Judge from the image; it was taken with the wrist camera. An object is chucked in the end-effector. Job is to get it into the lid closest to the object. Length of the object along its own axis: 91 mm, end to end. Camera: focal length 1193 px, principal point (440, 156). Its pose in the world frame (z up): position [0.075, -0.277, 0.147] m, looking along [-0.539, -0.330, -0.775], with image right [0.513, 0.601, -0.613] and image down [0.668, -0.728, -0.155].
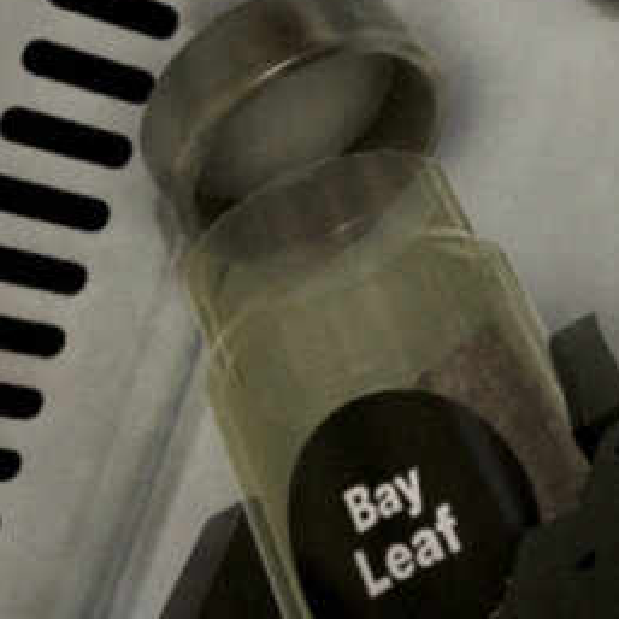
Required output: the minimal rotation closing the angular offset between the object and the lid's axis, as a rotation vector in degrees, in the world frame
[0, 0, 9]

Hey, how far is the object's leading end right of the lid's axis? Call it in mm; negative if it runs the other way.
-6

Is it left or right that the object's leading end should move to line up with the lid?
right

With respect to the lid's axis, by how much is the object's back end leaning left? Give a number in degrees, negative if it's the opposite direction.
8

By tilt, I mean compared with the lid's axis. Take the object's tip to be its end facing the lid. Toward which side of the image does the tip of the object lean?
Right

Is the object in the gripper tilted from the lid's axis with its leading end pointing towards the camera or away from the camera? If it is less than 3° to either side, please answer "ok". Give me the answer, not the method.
towards

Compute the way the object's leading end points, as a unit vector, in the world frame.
[-0.99, 0.16, 0.00]

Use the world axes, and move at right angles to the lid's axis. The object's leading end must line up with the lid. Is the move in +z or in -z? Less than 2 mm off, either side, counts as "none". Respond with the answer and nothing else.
-z

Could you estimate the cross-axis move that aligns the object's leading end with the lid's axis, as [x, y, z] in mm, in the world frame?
[0.0, 4.0, -5.1]

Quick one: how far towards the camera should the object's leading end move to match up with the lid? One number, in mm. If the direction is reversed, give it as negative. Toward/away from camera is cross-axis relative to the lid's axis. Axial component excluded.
-2
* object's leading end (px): (320, 238)
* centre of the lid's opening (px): (320, 160)
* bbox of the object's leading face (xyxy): [183, 149, 448, 315]
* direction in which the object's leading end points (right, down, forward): [-0.41, -0.78, 0.48]
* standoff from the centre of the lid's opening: 12 mm
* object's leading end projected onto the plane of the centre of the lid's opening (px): (279, 175)
